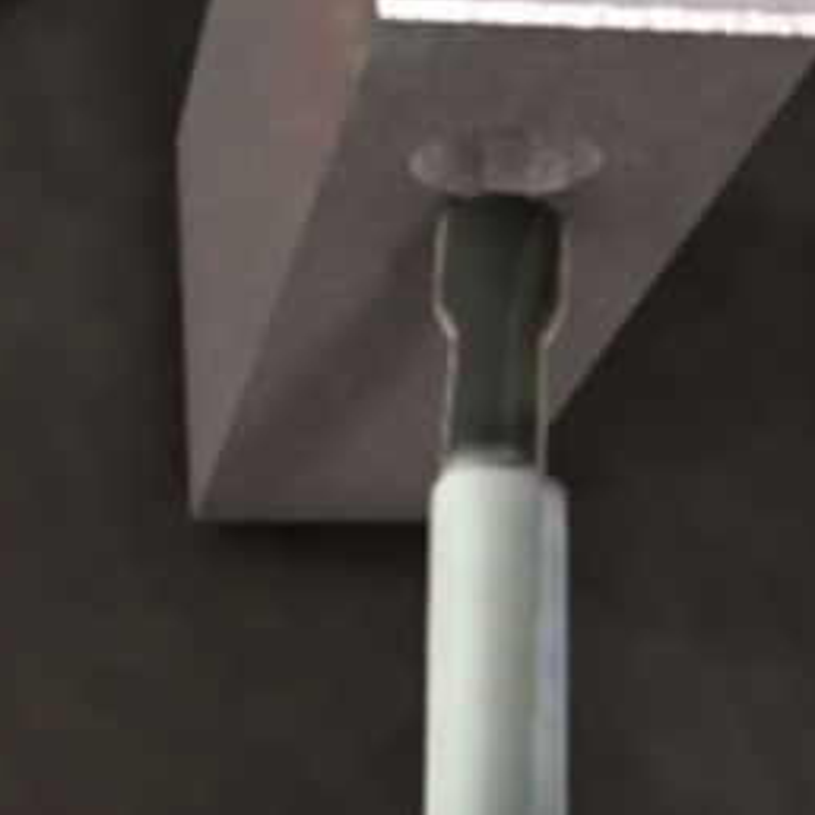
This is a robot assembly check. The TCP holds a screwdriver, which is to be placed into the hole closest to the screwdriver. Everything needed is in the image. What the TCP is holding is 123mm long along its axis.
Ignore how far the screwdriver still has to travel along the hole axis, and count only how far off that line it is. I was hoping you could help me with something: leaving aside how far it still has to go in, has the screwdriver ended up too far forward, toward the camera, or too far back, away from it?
back
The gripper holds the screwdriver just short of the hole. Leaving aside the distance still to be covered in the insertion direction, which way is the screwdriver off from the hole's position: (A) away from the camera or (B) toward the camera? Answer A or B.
A
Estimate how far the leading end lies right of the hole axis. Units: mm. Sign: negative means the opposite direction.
0
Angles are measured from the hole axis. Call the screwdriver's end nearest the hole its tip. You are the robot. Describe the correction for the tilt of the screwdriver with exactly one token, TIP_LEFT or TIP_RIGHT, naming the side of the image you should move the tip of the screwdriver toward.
TIP_LEFT
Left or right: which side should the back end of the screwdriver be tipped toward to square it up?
Right
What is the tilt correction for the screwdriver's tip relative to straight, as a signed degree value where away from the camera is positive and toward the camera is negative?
-12°
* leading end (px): (503, 217)
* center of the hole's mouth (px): (506, 163)
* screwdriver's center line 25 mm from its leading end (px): (499, 711)
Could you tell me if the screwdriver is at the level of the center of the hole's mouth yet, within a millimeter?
yes
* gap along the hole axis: 1 mm
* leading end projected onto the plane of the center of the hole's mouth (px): (502, 198)
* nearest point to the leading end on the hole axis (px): (507, 183)
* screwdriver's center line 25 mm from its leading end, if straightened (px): (532, 742)
